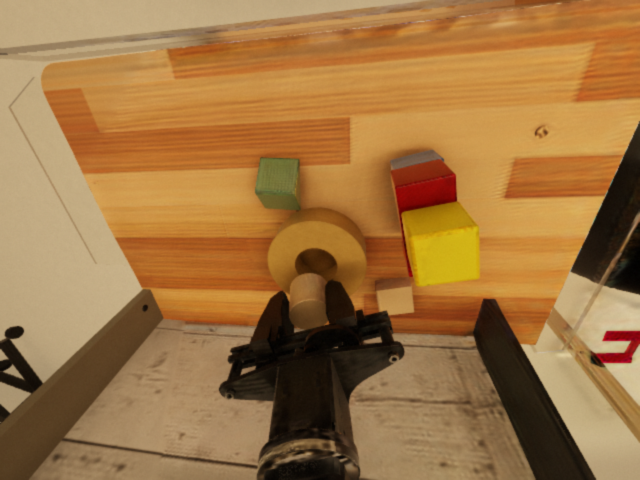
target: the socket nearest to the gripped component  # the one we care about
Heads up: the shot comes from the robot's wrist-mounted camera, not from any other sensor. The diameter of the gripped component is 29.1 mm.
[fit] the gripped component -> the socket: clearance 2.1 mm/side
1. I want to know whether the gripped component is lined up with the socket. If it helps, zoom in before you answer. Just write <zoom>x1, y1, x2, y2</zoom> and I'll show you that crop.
<zoom>240, 220, 370, 350</zoom>
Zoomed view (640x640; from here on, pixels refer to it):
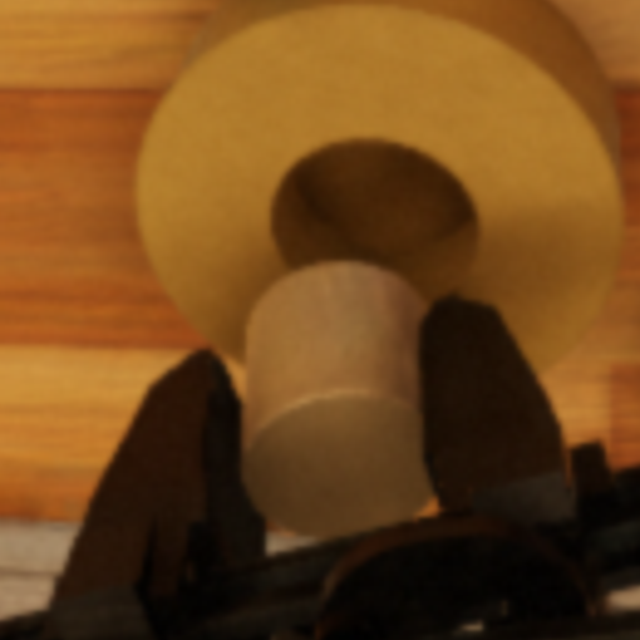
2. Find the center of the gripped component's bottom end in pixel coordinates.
[340, 332]
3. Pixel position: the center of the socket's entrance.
[374, 229]
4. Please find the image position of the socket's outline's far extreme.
[354, 309]
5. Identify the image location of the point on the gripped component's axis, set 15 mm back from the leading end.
[342, 400]
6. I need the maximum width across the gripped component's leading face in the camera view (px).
184
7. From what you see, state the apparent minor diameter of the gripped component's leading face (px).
140
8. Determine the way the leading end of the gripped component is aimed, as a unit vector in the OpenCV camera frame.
[-0.06, -0.52, 0.85]
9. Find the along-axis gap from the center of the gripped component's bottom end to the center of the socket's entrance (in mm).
8
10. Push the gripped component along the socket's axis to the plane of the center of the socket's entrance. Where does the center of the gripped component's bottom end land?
[348, 299]
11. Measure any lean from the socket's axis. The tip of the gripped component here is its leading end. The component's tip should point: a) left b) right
b
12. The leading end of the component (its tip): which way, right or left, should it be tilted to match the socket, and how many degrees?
Right, 10.5°
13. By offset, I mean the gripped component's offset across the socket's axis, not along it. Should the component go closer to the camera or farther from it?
Closer
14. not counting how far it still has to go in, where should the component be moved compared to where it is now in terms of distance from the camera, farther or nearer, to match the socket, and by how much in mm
nearer, 15 mm
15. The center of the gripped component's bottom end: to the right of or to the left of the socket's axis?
left
